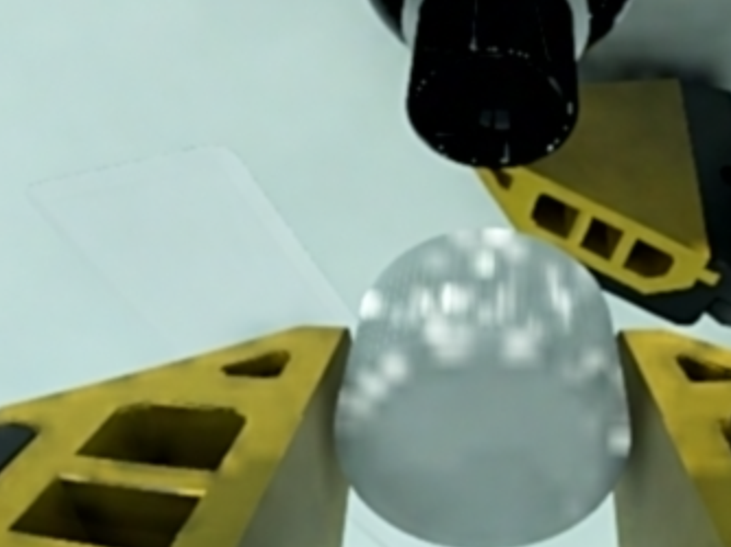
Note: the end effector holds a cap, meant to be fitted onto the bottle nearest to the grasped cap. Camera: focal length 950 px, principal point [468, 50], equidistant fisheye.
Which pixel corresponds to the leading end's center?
[485, 340]
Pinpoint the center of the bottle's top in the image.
[492, 109]
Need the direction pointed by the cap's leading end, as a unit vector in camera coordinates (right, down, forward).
[0.04, -0.26, 0.96]
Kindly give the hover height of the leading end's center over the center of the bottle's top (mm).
36.3 mm
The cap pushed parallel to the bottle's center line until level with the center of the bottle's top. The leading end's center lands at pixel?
[494, 110]
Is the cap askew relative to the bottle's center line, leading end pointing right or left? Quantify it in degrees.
0 degrees
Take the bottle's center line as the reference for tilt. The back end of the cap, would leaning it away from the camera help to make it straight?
Yes
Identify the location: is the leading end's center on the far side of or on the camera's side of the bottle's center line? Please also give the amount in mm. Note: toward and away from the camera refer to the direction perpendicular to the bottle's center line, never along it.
Far side, 0.1 mm
